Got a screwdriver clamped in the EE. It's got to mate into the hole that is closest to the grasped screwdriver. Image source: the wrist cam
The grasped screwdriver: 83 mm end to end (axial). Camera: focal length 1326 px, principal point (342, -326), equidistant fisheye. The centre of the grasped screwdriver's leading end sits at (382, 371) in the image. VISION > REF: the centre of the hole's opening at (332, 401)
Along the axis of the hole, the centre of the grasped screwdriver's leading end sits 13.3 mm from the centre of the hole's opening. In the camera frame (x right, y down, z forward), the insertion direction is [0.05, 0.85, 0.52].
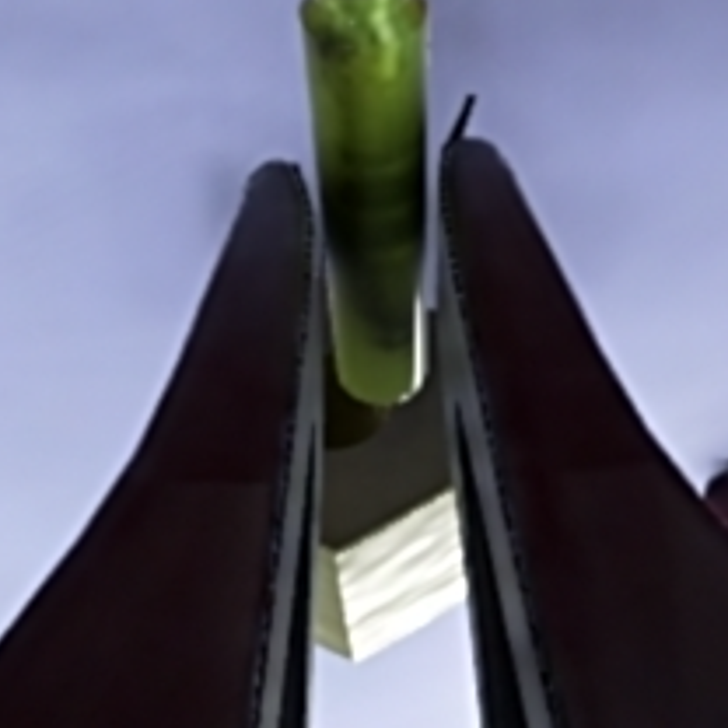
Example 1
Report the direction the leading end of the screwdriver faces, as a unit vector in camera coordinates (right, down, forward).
[0.05, 0.88, 0.48]
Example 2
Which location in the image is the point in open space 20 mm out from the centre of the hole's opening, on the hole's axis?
(319, 304)
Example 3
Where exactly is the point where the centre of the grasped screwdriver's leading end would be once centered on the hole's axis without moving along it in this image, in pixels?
(323, 340)
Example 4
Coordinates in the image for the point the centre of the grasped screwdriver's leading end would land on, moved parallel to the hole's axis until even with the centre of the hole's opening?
(386, 430)
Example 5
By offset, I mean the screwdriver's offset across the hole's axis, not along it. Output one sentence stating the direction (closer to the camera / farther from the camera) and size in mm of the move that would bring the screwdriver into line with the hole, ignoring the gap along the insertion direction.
Move it 4 mm farther from the camera.
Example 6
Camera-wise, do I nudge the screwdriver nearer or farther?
farther
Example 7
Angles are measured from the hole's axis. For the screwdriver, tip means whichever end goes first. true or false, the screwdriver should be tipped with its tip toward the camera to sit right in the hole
false
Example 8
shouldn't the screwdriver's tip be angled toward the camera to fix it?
no
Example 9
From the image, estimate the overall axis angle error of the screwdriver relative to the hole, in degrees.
3.1
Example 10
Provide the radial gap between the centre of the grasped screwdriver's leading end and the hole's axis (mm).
6
